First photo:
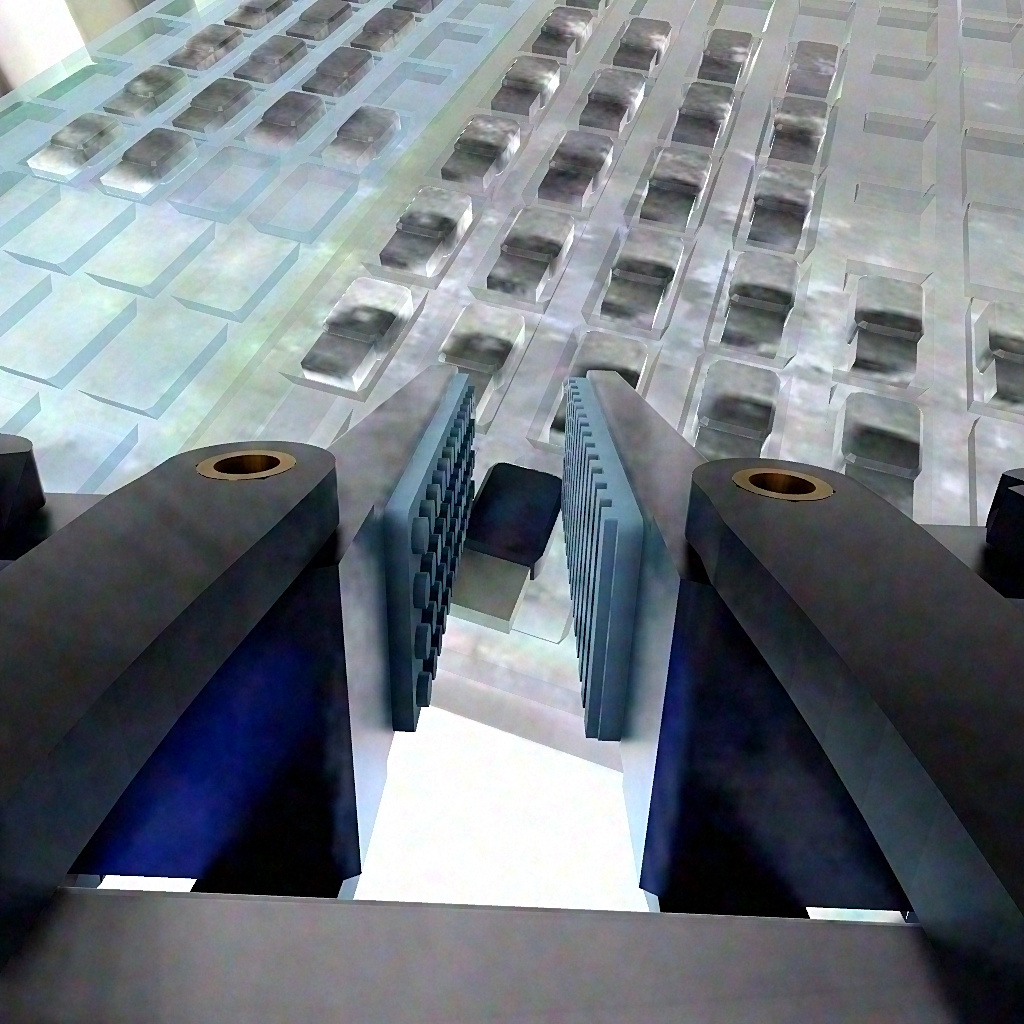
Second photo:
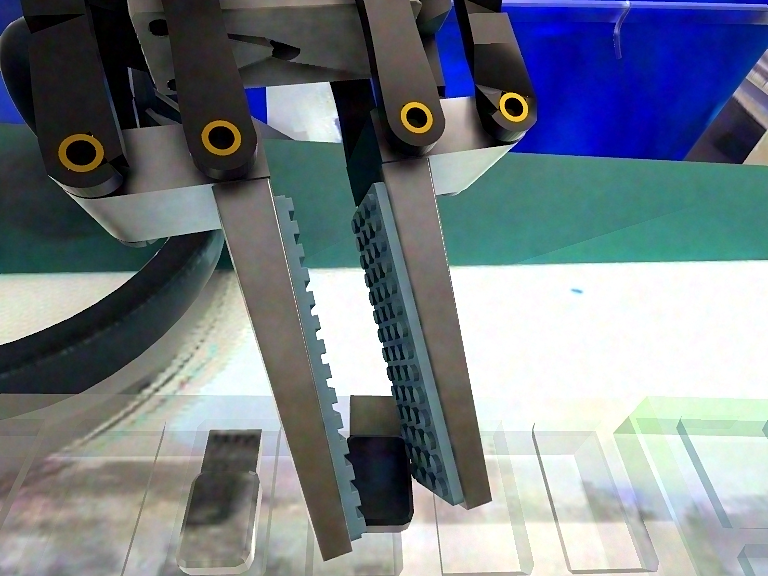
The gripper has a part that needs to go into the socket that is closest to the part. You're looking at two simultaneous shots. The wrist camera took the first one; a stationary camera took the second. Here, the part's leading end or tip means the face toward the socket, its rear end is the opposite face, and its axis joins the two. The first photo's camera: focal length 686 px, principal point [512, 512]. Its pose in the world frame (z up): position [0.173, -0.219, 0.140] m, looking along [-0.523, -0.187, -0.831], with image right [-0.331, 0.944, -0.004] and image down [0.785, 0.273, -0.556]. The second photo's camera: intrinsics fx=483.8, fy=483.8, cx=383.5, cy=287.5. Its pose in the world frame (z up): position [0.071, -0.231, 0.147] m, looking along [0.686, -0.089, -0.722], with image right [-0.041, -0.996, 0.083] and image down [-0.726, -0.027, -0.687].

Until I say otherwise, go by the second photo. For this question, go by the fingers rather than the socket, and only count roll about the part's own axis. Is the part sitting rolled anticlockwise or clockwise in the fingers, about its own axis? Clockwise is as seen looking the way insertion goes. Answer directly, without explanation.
Clockwise
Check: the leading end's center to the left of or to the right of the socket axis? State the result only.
Right
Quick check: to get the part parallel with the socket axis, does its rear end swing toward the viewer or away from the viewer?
Away
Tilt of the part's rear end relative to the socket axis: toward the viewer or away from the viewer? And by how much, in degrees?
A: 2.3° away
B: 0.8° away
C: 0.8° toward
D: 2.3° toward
D
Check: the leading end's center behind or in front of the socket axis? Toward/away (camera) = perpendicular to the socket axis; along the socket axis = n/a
Behind
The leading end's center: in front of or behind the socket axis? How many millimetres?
6 mm behind
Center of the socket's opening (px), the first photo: [539, 540]
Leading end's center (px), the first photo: [504, 554]
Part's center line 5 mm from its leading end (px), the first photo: [504, 537]
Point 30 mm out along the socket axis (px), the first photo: [546, 426]
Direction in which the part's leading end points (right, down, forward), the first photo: [0.00, 0.59, 0.81]
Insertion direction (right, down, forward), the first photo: [0.00, 0.56, 0.83]
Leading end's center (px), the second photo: [374, 465]
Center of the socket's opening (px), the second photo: [354, 491]
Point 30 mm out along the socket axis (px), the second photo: [361, 425]
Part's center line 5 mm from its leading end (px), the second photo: [376, 456]
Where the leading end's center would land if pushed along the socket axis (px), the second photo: [374, 467]
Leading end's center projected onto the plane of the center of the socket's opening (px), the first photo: [504, 557]
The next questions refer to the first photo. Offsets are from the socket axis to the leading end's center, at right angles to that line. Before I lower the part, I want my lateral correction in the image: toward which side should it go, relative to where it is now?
The right.
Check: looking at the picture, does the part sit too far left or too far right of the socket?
Too far left
